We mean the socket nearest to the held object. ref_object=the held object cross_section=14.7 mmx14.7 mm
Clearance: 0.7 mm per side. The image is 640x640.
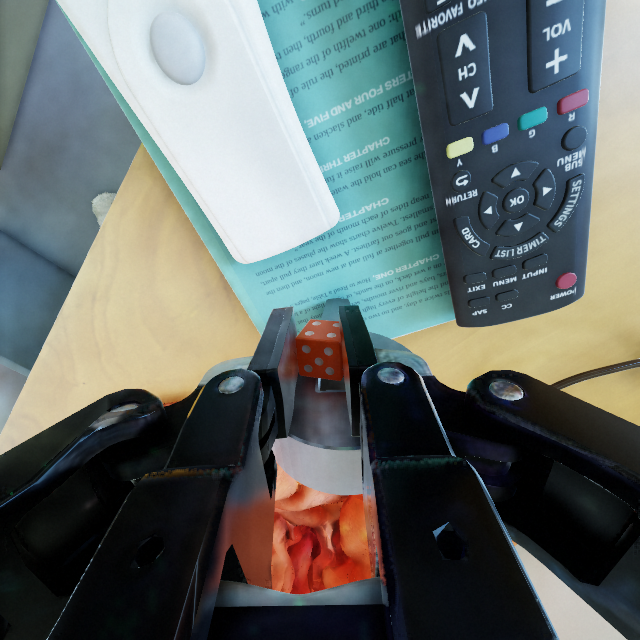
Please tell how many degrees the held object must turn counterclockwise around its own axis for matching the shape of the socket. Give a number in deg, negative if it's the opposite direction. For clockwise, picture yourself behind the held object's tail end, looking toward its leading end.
16
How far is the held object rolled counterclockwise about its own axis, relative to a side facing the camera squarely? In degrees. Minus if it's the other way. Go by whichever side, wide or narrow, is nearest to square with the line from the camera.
-19
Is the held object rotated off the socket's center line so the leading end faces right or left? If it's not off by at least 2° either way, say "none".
none
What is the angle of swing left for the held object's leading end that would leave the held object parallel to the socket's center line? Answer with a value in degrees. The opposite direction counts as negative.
1
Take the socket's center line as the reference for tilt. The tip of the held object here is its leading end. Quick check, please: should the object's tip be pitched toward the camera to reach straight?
No
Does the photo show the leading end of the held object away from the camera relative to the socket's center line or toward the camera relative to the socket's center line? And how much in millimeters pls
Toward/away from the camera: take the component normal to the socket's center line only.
Away, 2.6 mm
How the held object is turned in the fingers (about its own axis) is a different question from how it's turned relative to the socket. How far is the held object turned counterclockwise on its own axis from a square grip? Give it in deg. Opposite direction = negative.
-18
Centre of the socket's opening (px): [341, 373]
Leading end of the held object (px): [326, 366]
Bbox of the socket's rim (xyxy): [317, 358, 368, 390]
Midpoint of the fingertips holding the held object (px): [318, 332]
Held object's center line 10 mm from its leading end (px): [324, 341]
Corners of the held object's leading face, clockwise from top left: [312, 353], [351, 357], [341, 382], [298, 376]
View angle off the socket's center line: 49°
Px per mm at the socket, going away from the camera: 1.9
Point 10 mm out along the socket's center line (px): [341, 349]
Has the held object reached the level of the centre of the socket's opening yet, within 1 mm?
Yes
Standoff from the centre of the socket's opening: 1.0 mm
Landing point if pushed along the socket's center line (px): [326, 368]
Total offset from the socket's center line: 6.0 mm
